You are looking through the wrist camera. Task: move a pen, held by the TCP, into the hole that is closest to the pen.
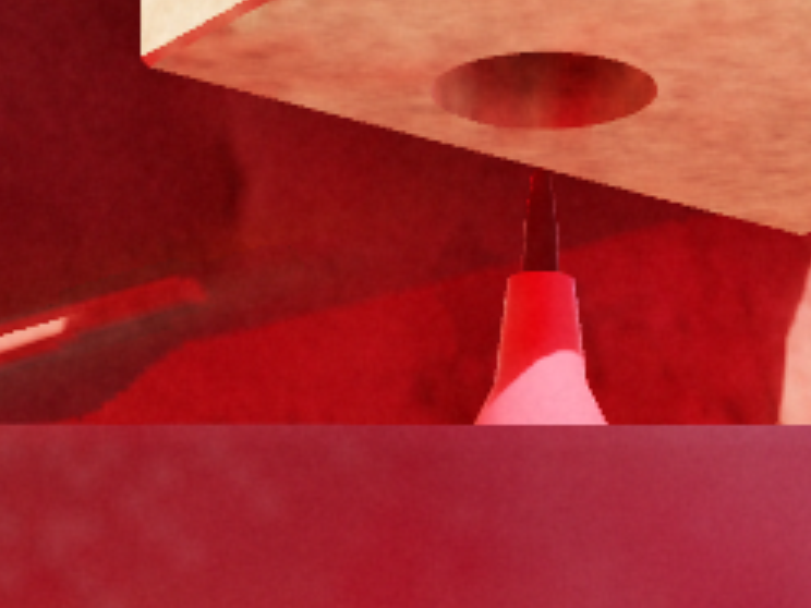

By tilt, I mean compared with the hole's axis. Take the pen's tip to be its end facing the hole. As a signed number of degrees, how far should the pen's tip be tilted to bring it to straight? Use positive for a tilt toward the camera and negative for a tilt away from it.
+3.4°
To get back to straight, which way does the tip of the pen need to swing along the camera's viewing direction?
Toward the camera
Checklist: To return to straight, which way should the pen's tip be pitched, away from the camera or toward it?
The tip should be pitched 3.4° toward the camera.
